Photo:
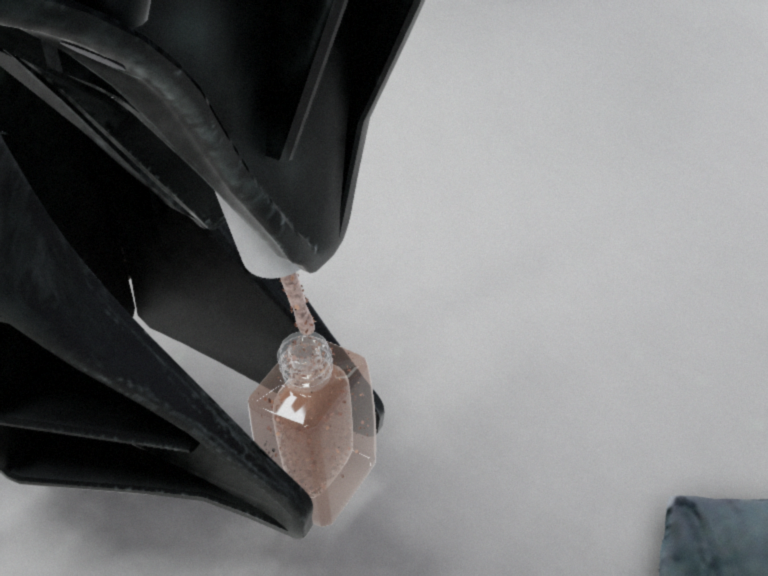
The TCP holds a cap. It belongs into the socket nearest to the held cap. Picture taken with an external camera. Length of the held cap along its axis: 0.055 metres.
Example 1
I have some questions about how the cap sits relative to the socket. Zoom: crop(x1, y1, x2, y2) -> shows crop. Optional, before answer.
crop(190, 260, 400, 470)
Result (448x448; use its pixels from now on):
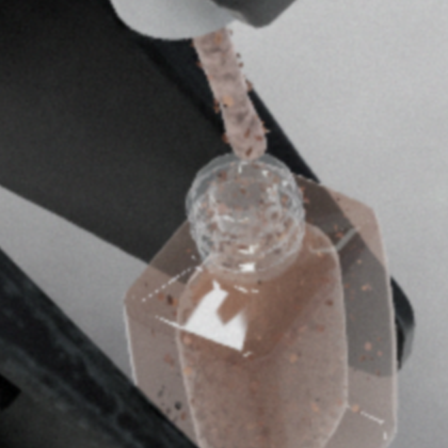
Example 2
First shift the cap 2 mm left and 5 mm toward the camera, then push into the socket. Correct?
Not yet. That move goes the wrong way. Tilt the cap's top 8° right and 3° away from the camera, pivoting on its lower end. Shift the cap 2 mm left and 5 mm away from the camera. Then push it straight in.
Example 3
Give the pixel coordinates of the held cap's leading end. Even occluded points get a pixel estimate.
(254, 149)
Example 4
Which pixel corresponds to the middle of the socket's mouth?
(242, 185)
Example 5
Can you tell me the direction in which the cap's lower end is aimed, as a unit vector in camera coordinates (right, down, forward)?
[0.17, 0.65, 0.74]
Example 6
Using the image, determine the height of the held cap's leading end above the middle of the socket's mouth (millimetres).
11 mm
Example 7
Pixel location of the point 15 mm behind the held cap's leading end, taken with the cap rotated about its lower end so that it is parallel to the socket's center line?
(239, 39)
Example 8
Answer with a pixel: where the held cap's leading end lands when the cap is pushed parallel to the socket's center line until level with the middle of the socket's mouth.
(264, 221)
